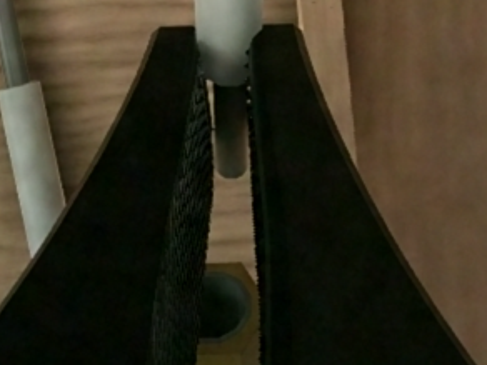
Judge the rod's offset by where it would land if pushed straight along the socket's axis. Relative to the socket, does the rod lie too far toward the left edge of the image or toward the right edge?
It lies too far toward the right edge.
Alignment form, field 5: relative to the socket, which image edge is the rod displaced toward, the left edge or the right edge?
Right edge
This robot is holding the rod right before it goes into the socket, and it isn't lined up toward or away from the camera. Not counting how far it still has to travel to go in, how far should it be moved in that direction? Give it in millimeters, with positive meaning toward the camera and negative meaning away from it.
+9.6 mm
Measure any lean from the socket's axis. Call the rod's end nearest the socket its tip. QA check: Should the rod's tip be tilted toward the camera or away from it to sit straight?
The tip should be tilted 10° toward the camera.
